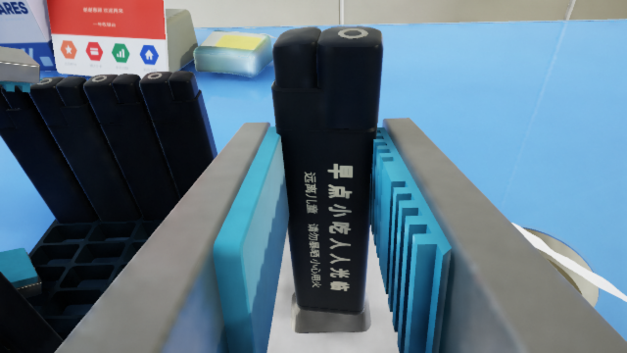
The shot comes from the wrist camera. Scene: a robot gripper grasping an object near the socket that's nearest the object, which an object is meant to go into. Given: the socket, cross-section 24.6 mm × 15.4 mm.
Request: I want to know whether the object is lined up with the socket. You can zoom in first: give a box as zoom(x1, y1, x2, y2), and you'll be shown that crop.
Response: zoom(220, 63, 510, 353)
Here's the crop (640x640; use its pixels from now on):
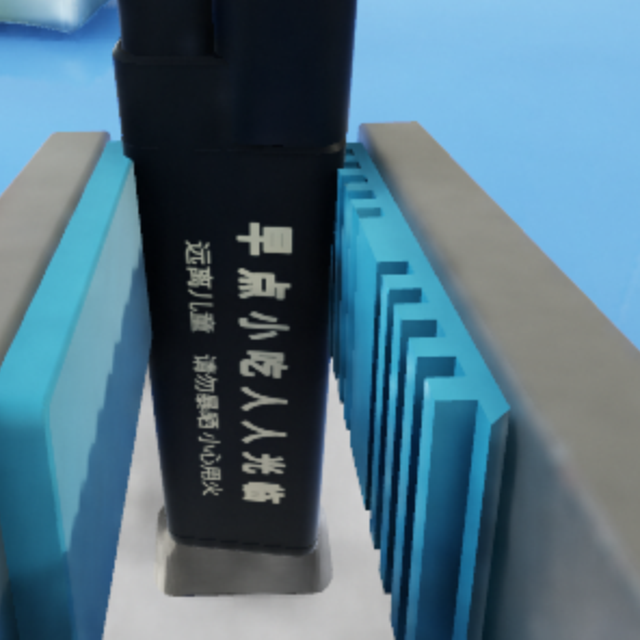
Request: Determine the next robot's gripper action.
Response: Roll the object 7° anticlockwise, as seen from its rear end. Then slide it straight in.
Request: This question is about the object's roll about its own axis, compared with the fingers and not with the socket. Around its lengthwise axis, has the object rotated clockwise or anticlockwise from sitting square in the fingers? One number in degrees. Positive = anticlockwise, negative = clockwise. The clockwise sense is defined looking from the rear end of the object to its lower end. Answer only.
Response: -7
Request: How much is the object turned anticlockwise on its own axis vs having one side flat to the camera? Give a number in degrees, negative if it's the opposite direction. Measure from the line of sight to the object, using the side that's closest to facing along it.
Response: -7
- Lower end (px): (244, 519)
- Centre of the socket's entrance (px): (242, 544)
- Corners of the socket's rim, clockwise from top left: (158, 499), (323, 495), (335, 593), (152, 597)
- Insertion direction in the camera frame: [0.05, 0.78, 0.62]
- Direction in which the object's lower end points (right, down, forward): [0.04, 0.79, 0.61]
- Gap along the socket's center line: 5.9 mm
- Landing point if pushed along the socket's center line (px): (245, 543)
